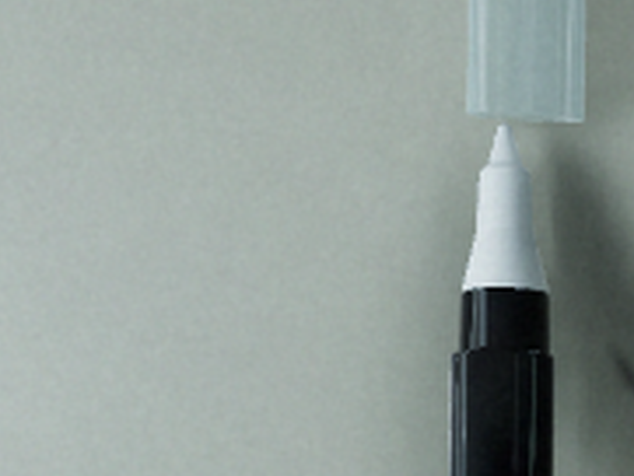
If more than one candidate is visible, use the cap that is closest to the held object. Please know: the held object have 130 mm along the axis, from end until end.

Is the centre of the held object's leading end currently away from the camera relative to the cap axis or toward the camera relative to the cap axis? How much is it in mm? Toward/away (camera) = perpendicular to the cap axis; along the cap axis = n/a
Unclear from this view: somewhere between 11.0 mm toward and 11.0 mm away. A closer look or another angle would help.
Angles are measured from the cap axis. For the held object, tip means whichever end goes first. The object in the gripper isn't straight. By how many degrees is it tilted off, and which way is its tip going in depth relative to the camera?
17°, tip away from the camera
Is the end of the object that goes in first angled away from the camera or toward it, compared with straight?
away
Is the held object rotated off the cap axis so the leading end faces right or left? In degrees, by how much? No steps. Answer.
left, 2 degrees
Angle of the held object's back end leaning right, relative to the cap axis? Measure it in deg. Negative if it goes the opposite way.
+2
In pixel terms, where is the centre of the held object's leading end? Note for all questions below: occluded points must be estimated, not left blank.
(504, 123)
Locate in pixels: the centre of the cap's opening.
(526, 117)
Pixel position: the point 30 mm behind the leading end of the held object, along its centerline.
(504, 426)
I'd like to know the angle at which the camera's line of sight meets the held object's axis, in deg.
70 degrees
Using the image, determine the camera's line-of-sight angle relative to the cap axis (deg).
86 degrees
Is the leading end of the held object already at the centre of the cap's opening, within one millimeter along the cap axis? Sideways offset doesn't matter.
yes
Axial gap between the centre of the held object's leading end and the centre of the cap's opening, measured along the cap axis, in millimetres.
0.5 mm
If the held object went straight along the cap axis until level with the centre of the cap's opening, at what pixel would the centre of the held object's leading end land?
(505, 117)
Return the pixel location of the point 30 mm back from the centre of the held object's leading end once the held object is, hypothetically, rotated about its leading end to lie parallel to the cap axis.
(495, 419)
